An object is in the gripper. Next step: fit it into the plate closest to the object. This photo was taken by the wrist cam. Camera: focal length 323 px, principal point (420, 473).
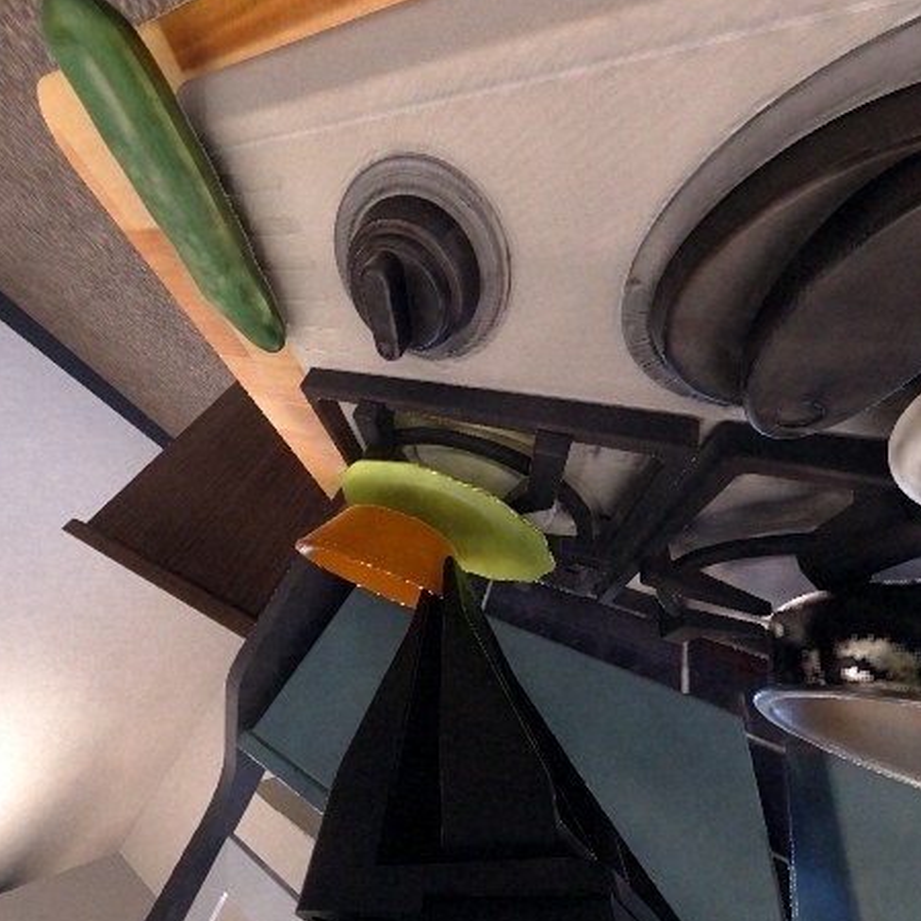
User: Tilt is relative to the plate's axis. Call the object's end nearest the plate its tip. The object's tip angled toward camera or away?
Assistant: toward
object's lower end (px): (402, 531)
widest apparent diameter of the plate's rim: 178 px
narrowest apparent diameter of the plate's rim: 67 px
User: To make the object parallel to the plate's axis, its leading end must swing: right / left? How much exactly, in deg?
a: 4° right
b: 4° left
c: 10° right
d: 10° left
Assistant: a
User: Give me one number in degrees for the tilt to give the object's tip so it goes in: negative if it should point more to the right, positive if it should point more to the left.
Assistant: -4°
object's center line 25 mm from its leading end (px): (381, 582)
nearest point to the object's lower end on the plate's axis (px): (434, 540)
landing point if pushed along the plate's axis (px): (406, 522)
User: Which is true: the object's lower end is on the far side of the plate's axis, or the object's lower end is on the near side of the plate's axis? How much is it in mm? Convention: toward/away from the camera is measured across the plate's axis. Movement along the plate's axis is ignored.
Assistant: Hard to tell from this view: probably between 6.0 mm to the far side and 17.0 mm to the far side. I'd look again from closer, or from another side.
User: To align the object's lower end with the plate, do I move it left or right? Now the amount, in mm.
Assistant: right, 15.2 mm
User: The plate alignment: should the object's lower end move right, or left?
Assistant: right
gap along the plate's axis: 5.0 mm
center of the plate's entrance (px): (438, 531)
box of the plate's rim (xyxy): [361, 477, 526, 572]
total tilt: 4°
